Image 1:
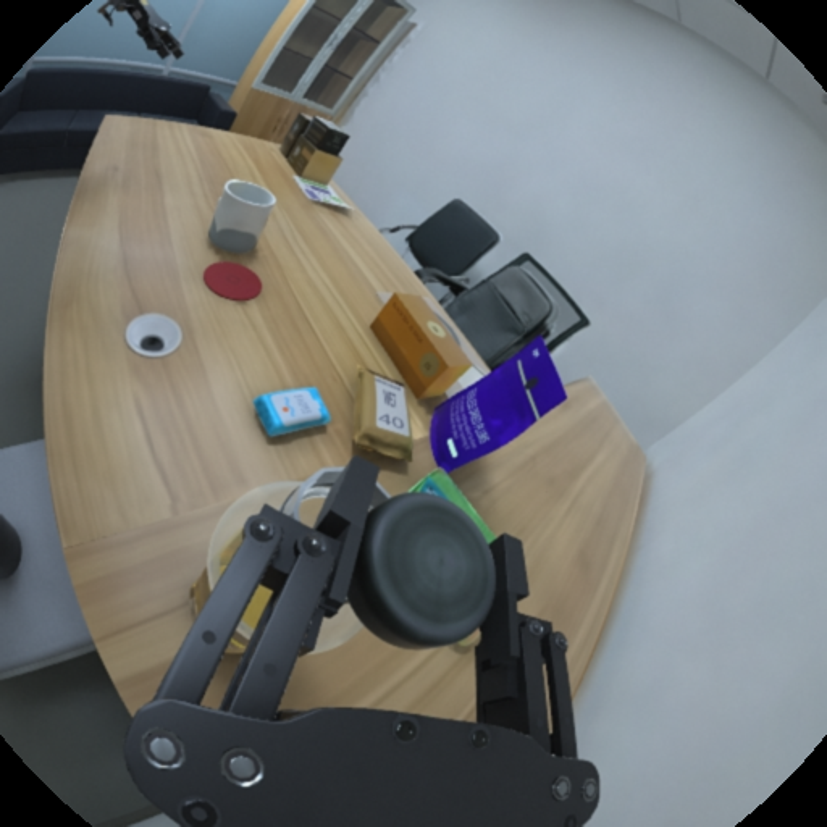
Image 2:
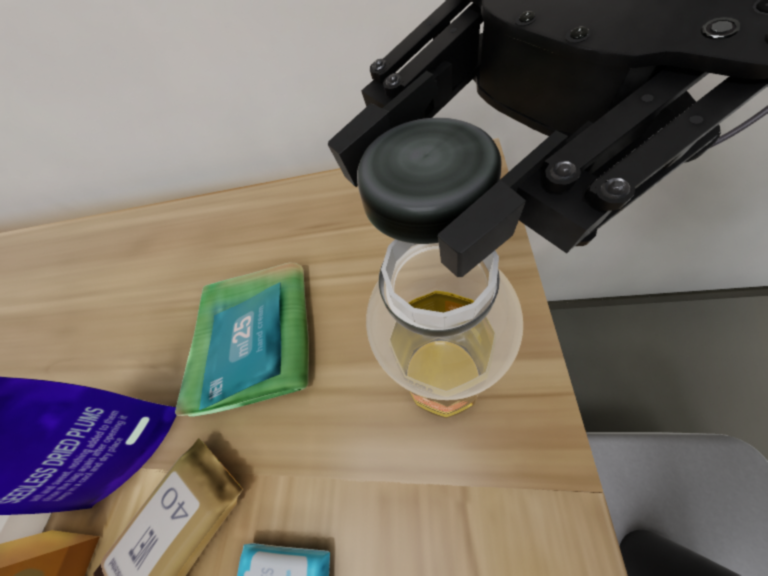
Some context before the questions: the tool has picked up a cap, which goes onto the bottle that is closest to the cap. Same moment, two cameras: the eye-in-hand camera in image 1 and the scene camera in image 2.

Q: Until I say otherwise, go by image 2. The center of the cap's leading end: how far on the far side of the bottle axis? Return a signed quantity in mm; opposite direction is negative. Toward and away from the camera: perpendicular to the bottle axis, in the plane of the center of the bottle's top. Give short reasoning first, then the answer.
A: Image 2: leading end at (426, 192), bottle at (437, 263)
Image 1: leading end at (412, 574), bottle at (352, 520)
Let g be the gap along the axis, d the offset away from image 2's camera, and s the offset to the right in image 2
s ≈ -2.2 mm
In image 2 it looks 22.8 mm out along the axis: 0.53 g + 0.85 d + 0.02 s = 22.8
In image 1 it looks 3.0 mm out along the axis: 0.57 g - 0.17 d - 0.81 s = 3.0
Solving: g = 8.6 mm, d = 21.5 mm
Final answer: 21.5
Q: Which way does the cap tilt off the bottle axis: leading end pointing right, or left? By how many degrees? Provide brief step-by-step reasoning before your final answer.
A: Leading end at (426, 192)
10 mm back along its center line: (425, 165)
If it were straight, that would be at (424, 165)
The difference has a component of 1.3 px right
At about 3.56 px/mm, that's 1.3 / 3.56 = 0.4 mm
Its rear end leans asin(0.4 / 10) = 2° that way, so its leading end points left
Final answer: left, 2 degrees
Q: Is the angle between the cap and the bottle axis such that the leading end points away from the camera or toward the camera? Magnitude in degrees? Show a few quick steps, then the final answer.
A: Leading end at (426, 192)
10 mm back along its center line: (425, 165)
If it were straight, that would be at (424, 165)
The difference has a component of 0.1 px away from the camera
At about 2.37 px/mm, that's 0.1 / 2.37 = 0.0 mm
Its rear end leans asin(0.0 / 10) = 0° that way
Final answer: 0 degrees
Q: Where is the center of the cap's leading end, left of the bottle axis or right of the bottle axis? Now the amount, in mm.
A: left, 2.2 mm
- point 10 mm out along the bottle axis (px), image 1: (369, 507)
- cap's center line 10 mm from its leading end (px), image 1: (434, 565)
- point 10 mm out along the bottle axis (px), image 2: (437, 243)
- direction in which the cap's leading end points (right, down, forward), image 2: [0.16, 0.46, 0.87]
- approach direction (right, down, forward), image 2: [0.20, 0.45, 0.87]
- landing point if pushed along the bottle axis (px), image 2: (428, 211)
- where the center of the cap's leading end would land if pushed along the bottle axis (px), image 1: (395, 581)
